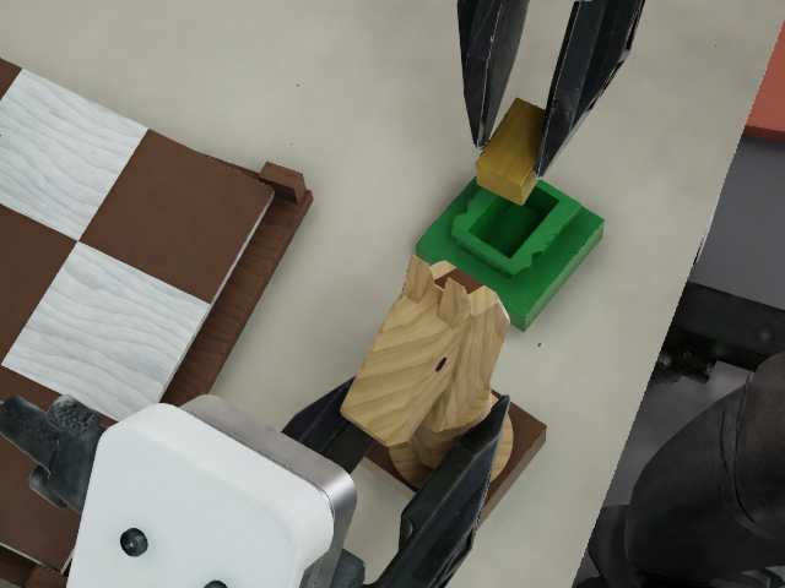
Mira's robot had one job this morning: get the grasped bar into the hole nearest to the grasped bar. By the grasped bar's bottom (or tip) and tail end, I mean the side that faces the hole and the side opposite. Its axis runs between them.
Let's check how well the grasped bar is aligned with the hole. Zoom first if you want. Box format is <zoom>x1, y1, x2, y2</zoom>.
<zoom>410, 110, 610, 310</zoom>
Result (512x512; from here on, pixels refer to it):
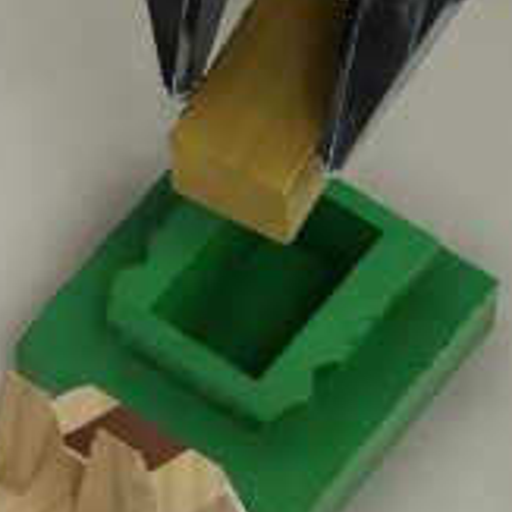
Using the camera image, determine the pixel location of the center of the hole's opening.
(266, 270)
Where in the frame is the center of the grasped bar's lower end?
(282, 132)
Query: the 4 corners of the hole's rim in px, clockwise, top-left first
(274, 162), (386, 231), (257, 382), (145, 310)
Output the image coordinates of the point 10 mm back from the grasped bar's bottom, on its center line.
(280, 94)
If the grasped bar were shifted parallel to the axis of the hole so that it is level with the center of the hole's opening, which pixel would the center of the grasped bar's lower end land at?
(278, 274)
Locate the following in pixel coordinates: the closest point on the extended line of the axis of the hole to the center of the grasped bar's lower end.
(269, 129)
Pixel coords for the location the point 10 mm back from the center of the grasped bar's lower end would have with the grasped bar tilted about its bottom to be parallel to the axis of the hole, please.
(284, 84)
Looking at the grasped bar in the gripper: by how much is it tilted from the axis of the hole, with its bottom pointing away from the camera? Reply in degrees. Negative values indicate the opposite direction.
7
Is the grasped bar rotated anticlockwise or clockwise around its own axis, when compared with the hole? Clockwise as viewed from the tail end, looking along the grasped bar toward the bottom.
anticlockwise
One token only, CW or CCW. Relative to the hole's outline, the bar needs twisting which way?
CW
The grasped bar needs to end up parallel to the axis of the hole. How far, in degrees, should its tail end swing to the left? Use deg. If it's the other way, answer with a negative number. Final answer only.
-2
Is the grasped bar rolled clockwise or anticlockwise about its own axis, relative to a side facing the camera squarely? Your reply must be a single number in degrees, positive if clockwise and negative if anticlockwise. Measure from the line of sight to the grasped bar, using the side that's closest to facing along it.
32
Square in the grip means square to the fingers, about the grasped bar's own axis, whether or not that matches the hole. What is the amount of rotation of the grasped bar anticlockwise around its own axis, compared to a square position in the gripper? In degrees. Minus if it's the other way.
-8
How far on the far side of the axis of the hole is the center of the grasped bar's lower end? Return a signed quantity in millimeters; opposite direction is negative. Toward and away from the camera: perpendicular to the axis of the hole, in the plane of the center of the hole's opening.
0
